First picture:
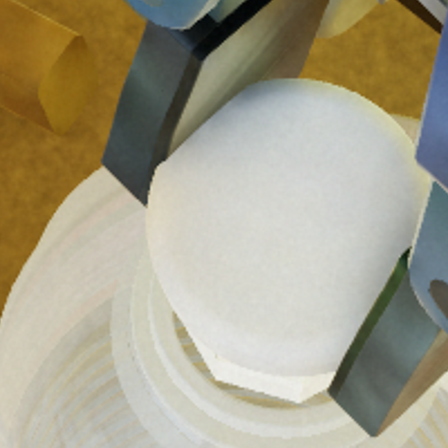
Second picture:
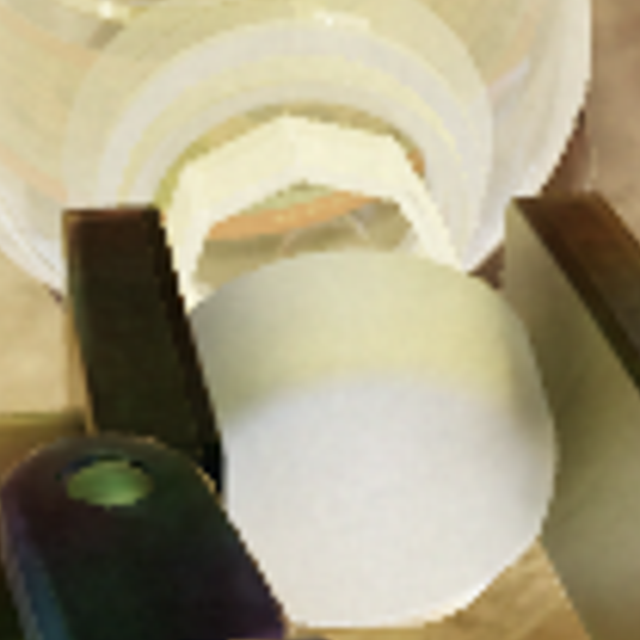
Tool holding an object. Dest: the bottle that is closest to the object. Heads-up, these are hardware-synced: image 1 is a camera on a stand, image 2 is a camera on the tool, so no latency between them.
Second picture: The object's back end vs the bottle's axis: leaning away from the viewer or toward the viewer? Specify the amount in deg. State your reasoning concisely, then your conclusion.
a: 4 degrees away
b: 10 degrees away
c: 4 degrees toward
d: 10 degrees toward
If it were straight, the object would be seen about 37° from end-on
It's seen about 47° from end-on
Its back end leans 47 - 37 = 10° away from the viewer, so its leading end points toward the viewer
Answer: b
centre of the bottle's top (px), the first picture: x=288, y=274
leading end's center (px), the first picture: x=296, y=235
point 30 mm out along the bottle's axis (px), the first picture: x=304, y=181
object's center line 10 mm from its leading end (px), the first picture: x=289, y=217
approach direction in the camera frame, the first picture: [-0.02, 0.33, 0.94]
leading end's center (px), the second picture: x=336, y=391
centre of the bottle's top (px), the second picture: x=311, y=291
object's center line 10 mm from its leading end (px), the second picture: x=358, y=498
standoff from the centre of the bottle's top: 13.0 mm
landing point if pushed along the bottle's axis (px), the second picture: x=310, y=290
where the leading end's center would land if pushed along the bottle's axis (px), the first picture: x=289, y=273
